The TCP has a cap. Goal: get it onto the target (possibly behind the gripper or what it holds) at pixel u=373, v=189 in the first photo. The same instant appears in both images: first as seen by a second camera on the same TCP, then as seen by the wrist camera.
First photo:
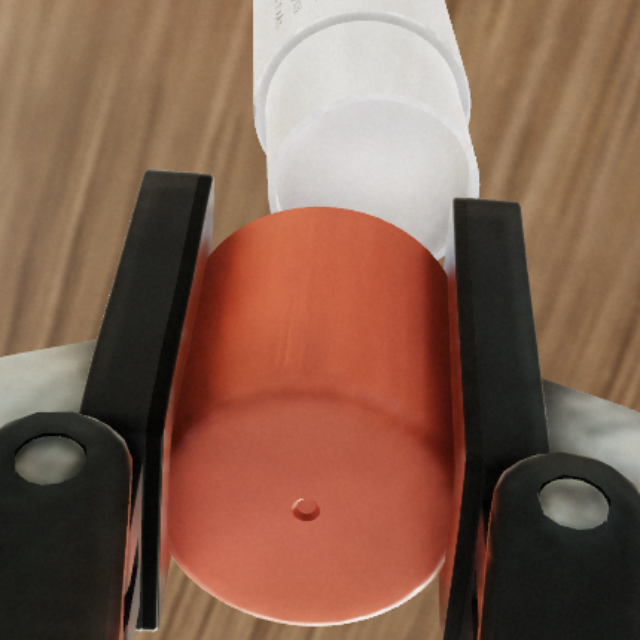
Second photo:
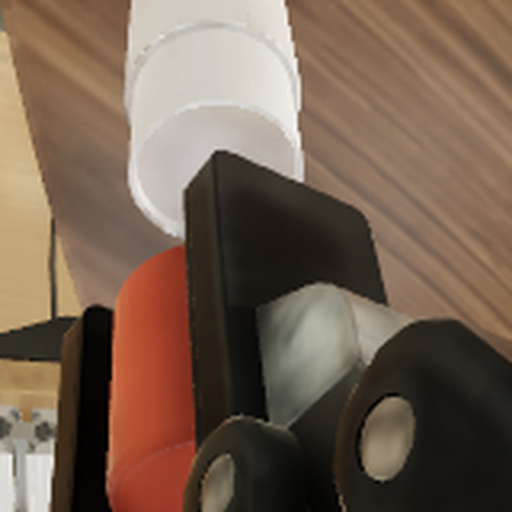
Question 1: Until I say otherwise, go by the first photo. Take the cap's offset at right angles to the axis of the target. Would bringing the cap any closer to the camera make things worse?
No
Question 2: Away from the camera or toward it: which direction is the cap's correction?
Toward the camera.
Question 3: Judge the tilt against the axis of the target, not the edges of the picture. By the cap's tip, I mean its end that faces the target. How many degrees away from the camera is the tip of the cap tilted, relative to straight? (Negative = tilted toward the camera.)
-2°
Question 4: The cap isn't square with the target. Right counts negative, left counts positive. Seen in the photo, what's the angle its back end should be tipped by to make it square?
-6°
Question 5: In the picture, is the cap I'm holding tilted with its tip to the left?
No
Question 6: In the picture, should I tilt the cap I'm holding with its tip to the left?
Yes
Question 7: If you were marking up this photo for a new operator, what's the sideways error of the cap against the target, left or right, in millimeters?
Left, 6.6 mm
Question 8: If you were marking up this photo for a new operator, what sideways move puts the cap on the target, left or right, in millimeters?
Right, 6.6 mm
